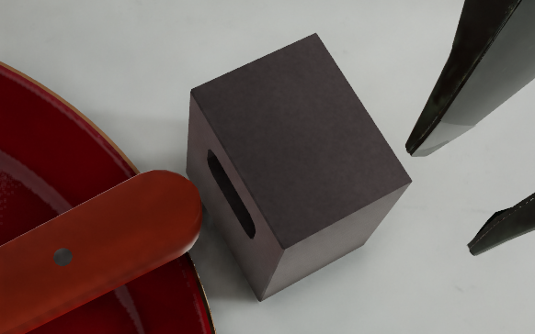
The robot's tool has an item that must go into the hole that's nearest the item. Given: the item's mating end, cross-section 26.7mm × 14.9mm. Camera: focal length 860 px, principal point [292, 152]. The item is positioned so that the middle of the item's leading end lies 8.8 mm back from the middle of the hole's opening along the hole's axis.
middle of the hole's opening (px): [230, 194]
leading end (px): [196, 196]
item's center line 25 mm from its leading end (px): [121, 234]
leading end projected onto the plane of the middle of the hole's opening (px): [222, 183]
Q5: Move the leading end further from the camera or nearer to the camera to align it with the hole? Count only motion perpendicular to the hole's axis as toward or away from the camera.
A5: nearer
